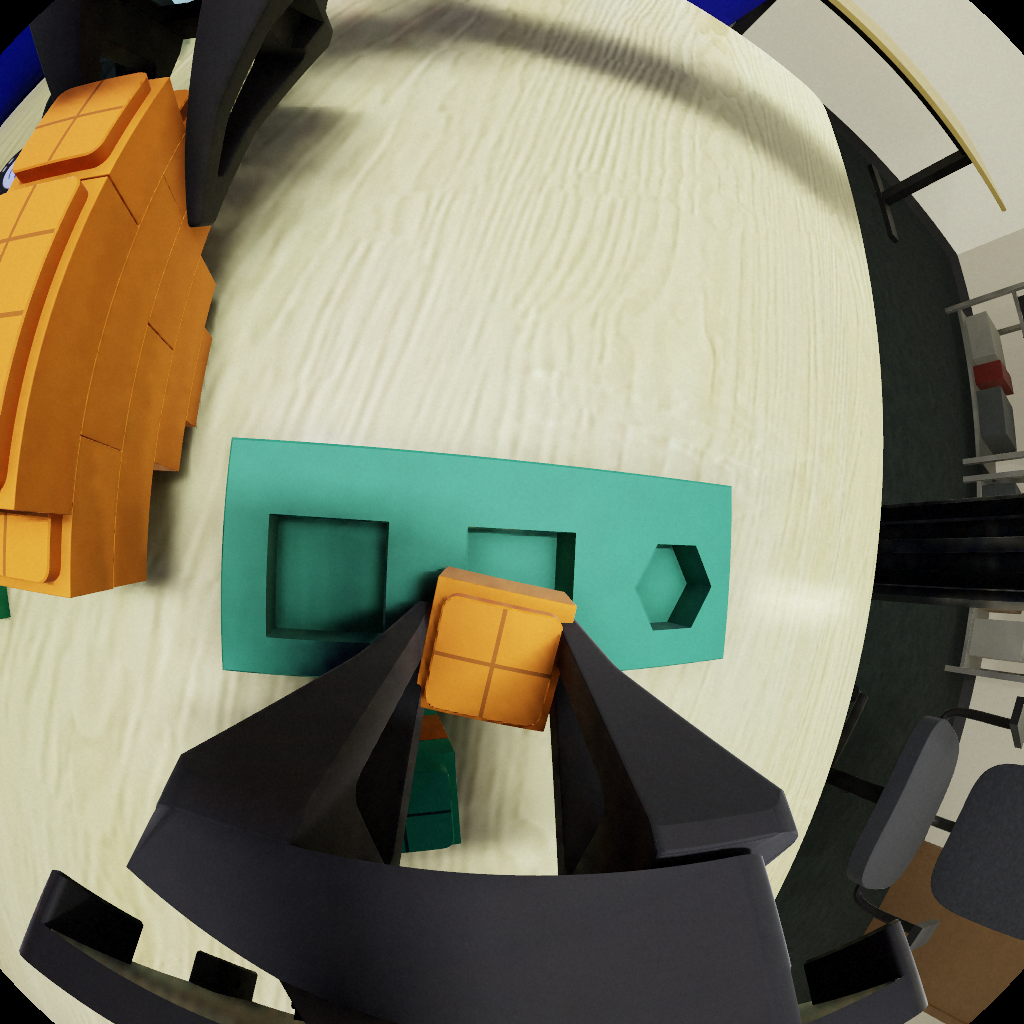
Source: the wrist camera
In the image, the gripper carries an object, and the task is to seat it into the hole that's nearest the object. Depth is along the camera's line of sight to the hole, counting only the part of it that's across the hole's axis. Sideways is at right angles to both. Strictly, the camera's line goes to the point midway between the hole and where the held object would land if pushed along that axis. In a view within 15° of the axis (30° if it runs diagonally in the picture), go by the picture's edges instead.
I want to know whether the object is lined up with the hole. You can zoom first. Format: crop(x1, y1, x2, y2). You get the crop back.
crop(360, 480, 670, 790)
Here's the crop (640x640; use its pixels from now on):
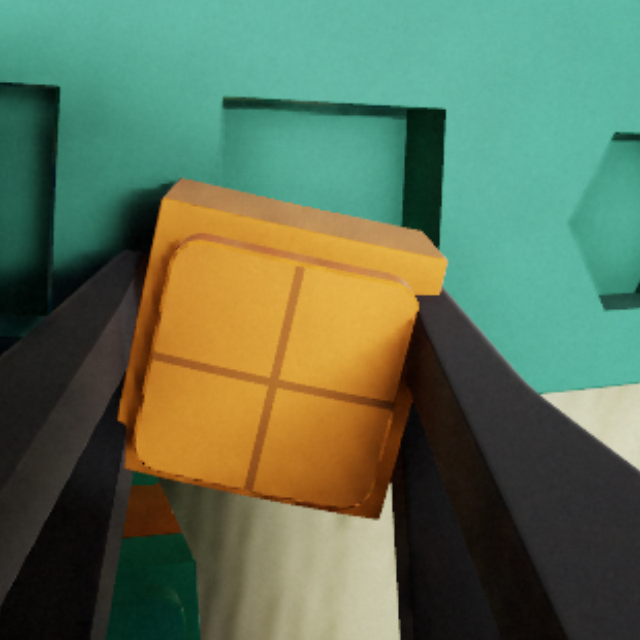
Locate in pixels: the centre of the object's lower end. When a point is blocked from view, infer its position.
(274, 324)
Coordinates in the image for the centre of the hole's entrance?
(332, 222)
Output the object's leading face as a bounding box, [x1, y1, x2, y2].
[131, 177, 423, 458]
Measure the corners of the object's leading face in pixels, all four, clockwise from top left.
(180, 177), (423, 231), (365, 458), (131, 409)
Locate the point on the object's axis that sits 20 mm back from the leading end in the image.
(274, 371)
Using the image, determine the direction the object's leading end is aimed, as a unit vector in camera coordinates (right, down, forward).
[-0.03, 0.00, 1.00]
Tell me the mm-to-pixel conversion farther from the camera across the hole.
6.8
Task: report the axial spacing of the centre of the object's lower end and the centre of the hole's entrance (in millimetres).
7.5 mm
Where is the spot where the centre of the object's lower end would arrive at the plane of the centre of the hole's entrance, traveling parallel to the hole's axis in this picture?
(260, 313)
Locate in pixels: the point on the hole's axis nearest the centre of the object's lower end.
(351, 227)
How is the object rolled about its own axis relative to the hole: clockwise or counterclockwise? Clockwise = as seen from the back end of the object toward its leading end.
Clockwise
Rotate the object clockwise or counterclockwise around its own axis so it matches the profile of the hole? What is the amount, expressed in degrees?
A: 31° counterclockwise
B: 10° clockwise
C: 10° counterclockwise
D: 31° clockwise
C
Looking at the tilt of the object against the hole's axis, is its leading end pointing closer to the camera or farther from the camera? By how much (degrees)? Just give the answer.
Farther, 12°
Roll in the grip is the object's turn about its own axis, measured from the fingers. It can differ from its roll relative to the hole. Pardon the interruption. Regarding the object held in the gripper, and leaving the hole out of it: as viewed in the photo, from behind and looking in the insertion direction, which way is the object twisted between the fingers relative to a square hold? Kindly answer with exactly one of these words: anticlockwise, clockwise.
clockwise
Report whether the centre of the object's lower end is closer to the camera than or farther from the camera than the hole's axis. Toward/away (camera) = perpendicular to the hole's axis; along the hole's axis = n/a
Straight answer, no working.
Closer
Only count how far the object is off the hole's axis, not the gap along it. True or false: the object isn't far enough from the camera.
True
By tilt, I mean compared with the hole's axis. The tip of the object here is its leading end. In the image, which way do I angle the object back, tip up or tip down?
Tip down
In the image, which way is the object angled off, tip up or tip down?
Tip up
